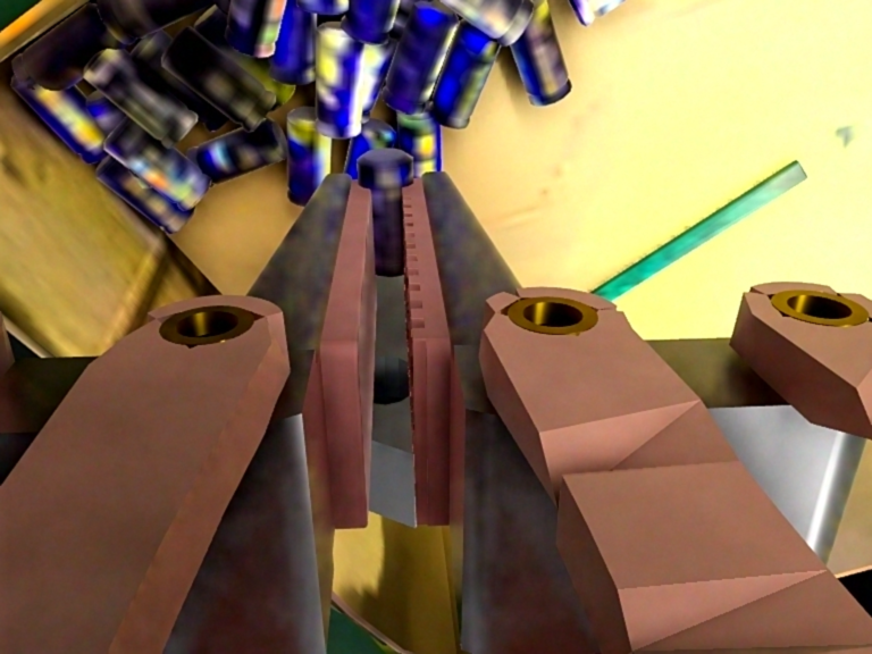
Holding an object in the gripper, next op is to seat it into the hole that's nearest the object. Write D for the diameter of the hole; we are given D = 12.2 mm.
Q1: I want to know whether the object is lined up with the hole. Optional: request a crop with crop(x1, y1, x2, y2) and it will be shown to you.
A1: crop(170, 50, 590, 470)
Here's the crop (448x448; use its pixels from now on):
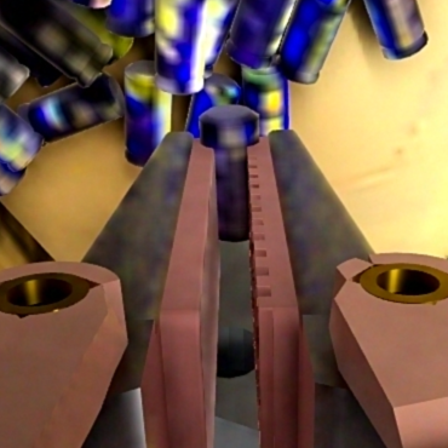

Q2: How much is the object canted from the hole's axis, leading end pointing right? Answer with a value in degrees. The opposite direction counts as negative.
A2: +1

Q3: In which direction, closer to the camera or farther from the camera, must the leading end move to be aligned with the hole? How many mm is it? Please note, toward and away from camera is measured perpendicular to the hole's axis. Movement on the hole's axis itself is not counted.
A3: 1.6 mm closer

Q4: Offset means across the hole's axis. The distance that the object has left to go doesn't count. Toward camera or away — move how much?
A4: 1.6 mm toward the camera.

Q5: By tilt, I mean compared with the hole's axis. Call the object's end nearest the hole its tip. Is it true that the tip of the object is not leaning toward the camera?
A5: No

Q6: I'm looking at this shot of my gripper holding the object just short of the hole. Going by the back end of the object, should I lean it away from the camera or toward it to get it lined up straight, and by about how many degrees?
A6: Toward the camera, 10°

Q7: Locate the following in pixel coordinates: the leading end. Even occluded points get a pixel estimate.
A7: [234, 232]

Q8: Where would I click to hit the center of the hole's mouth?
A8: [228, 351]

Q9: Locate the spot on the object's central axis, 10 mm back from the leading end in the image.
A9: [231, 169]

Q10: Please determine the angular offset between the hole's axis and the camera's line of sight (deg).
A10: 44

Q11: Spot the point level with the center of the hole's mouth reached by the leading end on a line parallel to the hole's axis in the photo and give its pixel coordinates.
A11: [239, 344]

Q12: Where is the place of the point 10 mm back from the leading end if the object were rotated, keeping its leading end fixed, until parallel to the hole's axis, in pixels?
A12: [232, 175]
